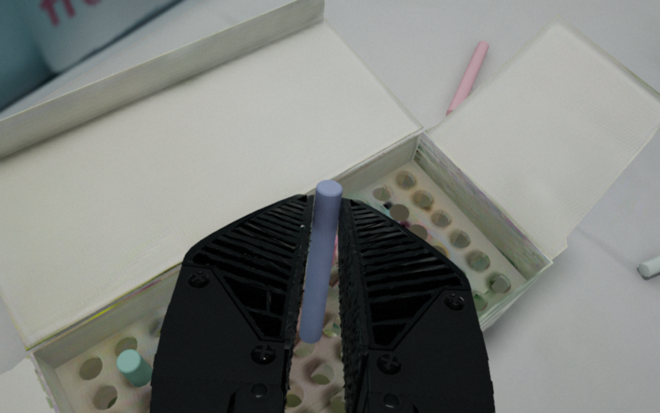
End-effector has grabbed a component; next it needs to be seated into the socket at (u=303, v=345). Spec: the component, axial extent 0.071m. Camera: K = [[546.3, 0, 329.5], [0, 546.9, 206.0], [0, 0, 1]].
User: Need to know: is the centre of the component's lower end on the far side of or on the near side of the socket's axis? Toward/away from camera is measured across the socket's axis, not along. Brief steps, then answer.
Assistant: Lower end at [310, 334], socket at [303, 345]
Gap along the axis ≈ 2.2 mm
Pushed straight in, it lands at [310, 336]
Its miss has a component of 10.0 px to the far side
Scale that way ≈ 2.59 px/mm
Offset = 10.0 / 2.59 = 3.9 mm
Final answer: Far side

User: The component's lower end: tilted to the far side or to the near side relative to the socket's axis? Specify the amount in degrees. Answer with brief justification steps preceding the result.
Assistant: Lower end at [310, 334]
50 mm back along its center line: [322, 237]
If it were straight, that would be at [317, 281]
The difference has a component of 48.2 px to the far side
At about 2.92 px/mm, that's 48.2 / 2.92 = 16.5 mm
Its rear end leans asin(16.5 / 50) = 19° that way, so its lower end points to the near side
Final answer: Near side, 19 degrees

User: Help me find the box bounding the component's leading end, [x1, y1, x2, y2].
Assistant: [299, 325, 321, 343]

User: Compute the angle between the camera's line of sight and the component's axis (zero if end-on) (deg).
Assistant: 37 degrees

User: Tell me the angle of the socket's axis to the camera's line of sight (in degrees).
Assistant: 17 degrees

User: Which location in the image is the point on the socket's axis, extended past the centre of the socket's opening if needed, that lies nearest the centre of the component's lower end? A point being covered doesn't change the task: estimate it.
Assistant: [303, 343]
